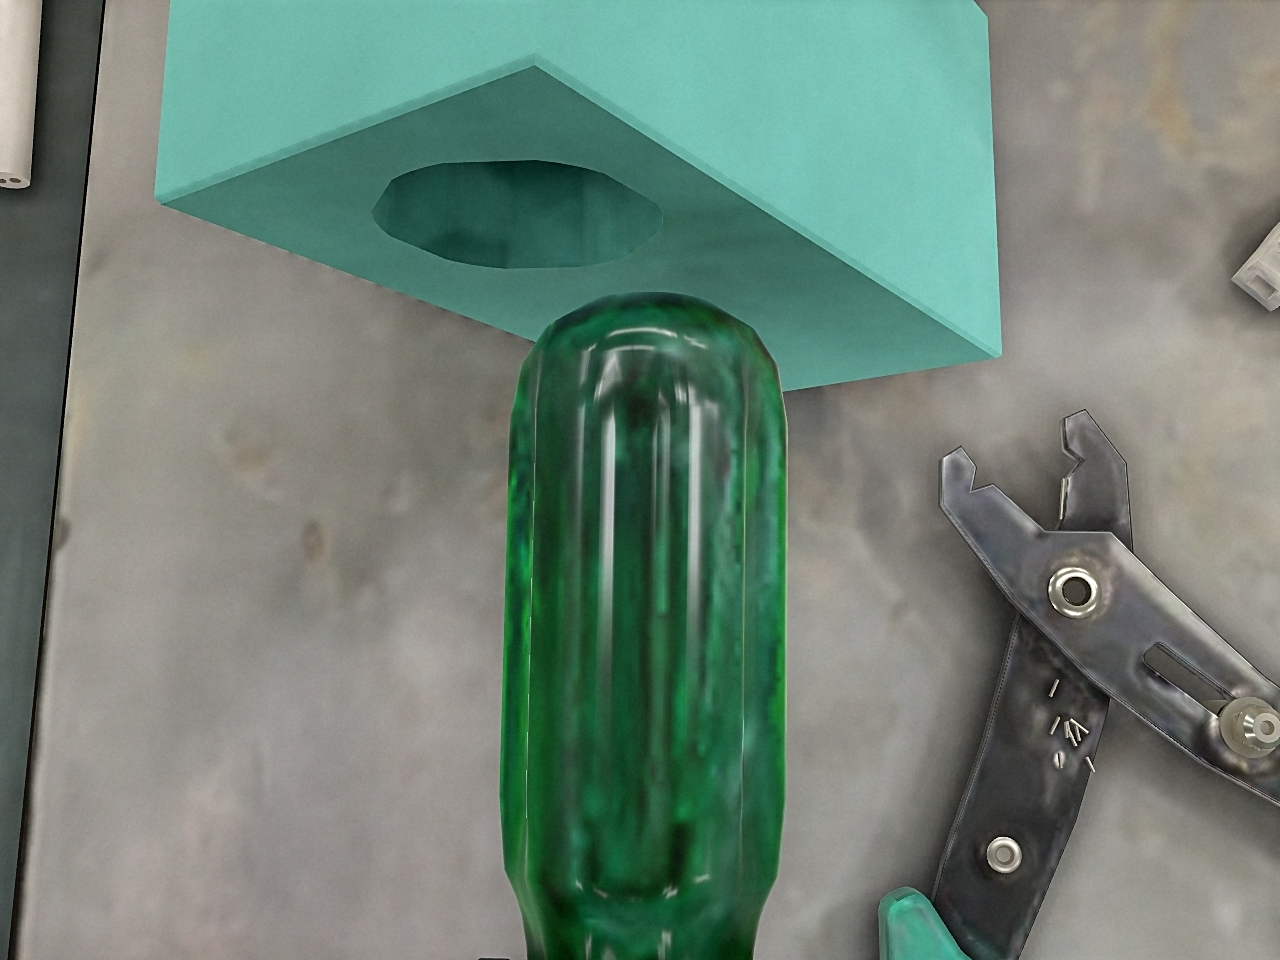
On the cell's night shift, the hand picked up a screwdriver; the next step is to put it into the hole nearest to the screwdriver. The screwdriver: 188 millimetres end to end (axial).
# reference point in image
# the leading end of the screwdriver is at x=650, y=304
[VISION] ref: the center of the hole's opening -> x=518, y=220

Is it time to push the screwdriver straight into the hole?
No. Move the screwdriver 1.17 cm left and 0.12 cm closer to the camera. Then guide it straight in.
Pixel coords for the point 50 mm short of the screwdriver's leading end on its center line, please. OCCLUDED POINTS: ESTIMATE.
x=642, y=894
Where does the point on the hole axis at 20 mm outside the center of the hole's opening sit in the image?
x=512, y=443
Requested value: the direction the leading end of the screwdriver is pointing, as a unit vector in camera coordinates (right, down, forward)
[0.01, -0.99, 0.17]
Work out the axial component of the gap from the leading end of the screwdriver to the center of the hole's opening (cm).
0.70 cm
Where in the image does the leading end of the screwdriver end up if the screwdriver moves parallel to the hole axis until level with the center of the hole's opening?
x=651, y=229
